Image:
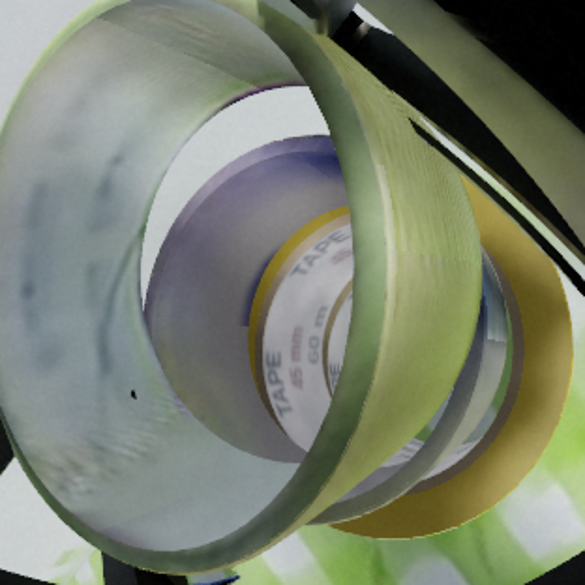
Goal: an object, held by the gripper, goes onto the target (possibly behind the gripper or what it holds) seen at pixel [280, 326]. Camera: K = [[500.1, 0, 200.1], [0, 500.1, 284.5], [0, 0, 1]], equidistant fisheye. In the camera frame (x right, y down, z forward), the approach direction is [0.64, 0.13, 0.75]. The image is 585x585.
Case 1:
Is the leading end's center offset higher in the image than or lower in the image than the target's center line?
higher
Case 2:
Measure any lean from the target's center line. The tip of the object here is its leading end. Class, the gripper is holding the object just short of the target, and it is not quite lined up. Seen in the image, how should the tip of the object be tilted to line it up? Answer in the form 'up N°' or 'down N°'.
down 8°
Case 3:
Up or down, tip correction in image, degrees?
Down 8°
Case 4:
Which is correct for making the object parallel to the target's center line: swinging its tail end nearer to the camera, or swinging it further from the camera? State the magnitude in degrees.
nearer, 1 deg
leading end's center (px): (268,274)
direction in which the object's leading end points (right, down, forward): [0.67, -0.01, 0.74]
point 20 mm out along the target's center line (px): (222,319)
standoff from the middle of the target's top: 7 mm
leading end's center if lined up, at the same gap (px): (262,324)
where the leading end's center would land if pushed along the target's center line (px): (286,279)
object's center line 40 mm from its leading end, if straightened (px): (110,232)
